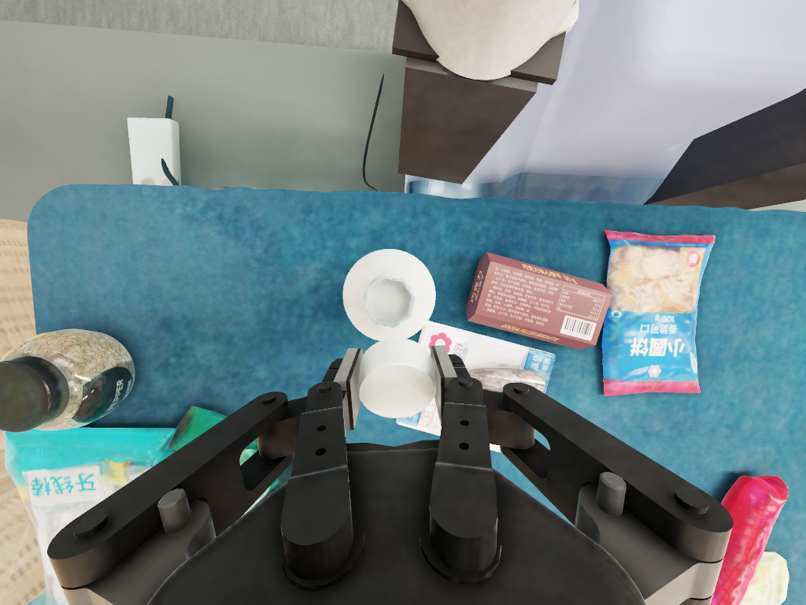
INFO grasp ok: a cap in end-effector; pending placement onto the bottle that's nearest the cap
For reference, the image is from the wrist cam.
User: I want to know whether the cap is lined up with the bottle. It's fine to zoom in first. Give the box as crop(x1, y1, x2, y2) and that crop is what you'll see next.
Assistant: crop(280, 180, 540, 440)
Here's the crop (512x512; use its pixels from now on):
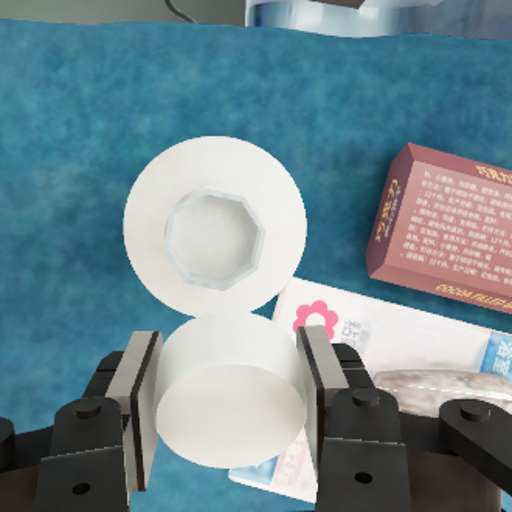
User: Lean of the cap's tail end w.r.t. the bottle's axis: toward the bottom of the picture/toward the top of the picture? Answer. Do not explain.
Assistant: Down
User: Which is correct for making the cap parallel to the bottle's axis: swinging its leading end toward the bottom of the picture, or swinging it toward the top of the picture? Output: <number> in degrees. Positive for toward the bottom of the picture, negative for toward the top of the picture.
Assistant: 25
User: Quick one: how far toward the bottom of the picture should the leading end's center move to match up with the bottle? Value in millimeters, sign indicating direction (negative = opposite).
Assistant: -30.0
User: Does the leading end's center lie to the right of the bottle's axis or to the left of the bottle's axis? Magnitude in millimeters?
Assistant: Right, 3.8 mm
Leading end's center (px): (229, 367)
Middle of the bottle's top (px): (214, 240)
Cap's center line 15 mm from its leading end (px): (230, 411)
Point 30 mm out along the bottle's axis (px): (213, 253)
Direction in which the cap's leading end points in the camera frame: [-0.04, -0.51, 0.86]
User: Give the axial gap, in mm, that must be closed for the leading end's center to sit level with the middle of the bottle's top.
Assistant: Can't tell exactly from nearly end-on: about 11 to 29 mm. A look from the side would settle it.
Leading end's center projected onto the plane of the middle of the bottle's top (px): (227, 341)
